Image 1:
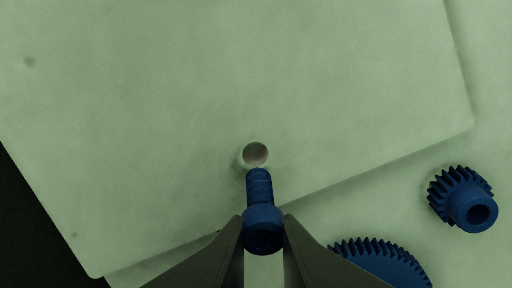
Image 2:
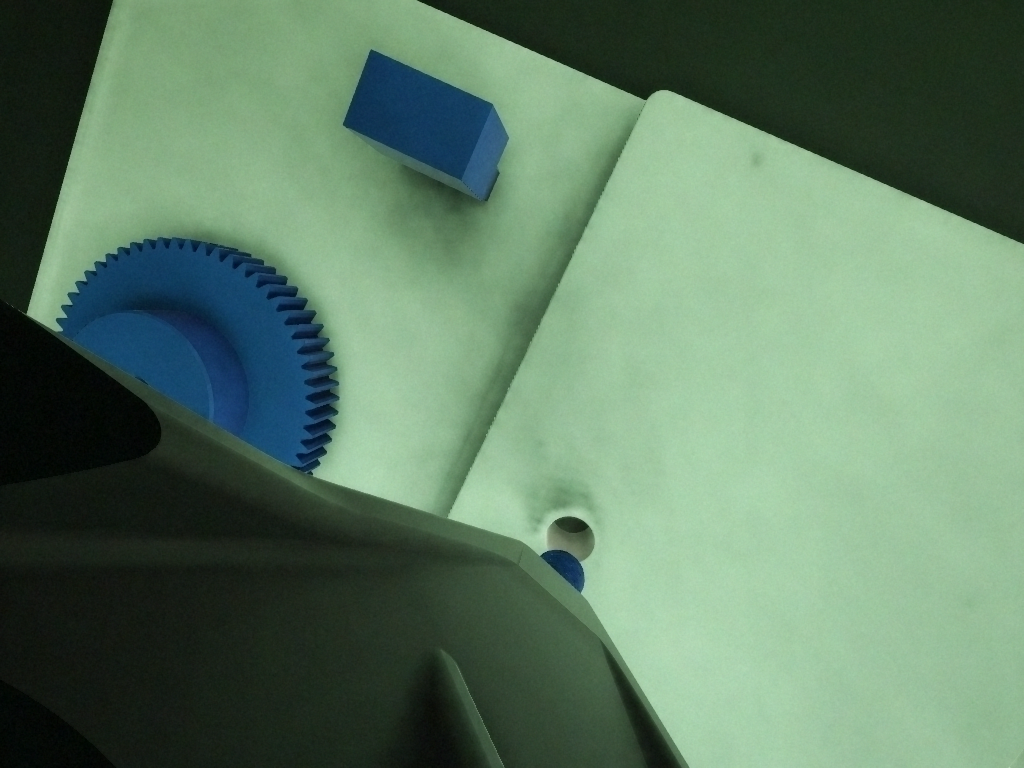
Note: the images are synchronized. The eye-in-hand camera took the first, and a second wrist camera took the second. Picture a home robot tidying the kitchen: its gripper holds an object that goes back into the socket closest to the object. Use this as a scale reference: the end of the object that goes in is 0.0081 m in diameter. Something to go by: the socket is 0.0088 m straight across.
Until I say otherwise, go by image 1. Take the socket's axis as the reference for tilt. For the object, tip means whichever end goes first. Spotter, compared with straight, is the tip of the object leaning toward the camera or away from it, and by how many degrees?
Toward the camera, 11.4°
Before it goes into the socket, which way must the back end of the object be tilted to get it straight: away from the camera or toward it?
The back end must be tilted 11.4° toward the camera.
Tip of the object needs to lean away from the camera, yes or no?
Yes
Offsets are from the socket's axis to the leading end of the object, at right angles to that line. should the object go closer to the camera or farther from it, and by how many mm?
closer to the camera, 1.6 mm
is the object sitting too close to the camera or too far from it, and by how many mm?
too far from the camera, 1.6 mm
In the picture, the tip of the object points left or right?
right
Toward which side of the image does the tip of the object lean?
Right
